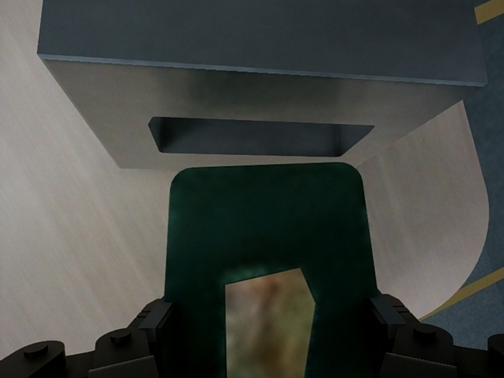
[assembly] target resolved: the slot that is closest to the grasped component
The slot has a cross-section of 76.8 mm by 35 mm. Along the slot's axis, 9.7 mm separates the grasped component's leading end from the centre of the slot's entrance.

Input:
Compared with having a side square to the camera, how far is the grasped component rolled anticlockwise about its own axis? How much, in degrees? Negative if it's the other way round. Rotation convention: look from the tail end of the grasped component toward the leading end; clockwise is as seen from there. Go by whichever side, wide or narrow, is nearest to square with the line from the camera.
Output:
1
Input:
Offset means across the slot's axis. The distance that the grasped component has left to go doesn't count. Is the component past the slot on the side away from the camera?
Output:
Yes
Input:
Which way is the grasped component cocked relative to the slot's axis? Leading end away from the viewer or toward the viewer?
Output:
Away
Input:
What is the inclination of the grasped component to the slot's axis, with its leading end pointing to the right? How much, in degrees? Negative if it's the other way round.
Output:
0
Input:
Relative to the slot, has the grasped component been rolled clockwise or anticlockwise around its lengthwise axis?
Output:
Anticlockwise
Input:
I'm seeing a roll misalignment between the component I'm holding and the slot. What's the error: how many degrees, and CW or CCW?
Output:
13° CCW
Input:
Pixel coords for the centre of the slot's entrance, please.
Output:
[259, 140]
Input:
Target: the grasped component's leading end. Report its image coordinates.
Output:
[264, 176]
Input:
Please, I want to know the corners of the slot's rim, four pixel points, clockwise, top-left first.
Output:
[145, 116], [380, 125], [339, 157], [156, 152]
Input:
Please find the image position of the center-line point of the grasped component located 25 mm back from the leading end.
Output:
[266, 237]
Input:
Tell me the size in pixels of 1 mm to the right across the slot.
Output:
2.7
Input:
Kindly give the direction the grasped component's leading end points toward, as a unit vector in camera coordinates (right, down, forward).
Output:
[-0.02, -0.94, 0.35]
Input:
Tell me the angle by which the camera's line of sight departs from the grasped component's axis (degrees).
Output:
67
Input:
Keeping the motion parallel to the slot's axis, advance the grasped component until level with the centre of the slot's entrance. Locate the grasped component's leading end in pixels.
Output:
[263, 153]
